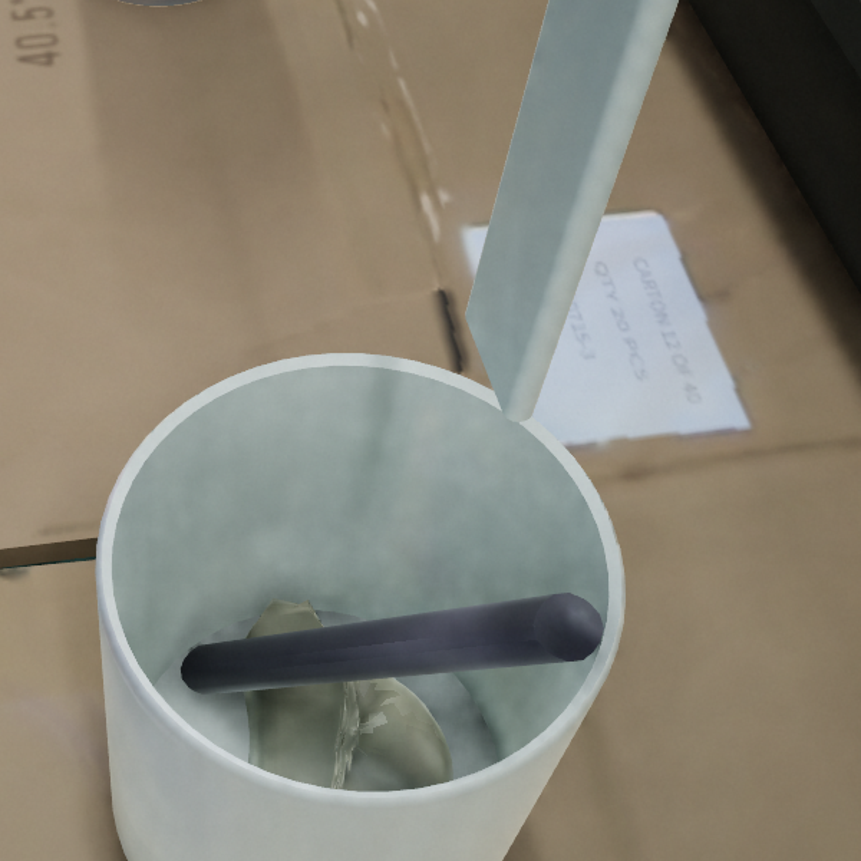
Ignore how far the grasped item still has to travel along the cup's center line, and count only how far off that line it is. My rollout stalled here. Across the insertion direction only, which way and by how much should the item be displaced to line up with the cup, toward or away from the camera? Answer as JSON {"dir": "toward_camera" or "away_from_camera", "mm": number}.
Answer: {"dir": "toward_camera", "mm": 7}
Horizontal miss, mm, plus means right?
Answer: 12 mm
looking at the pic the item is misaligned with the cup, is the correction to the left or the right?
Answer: to the left
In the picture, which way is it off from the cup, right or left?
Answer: right
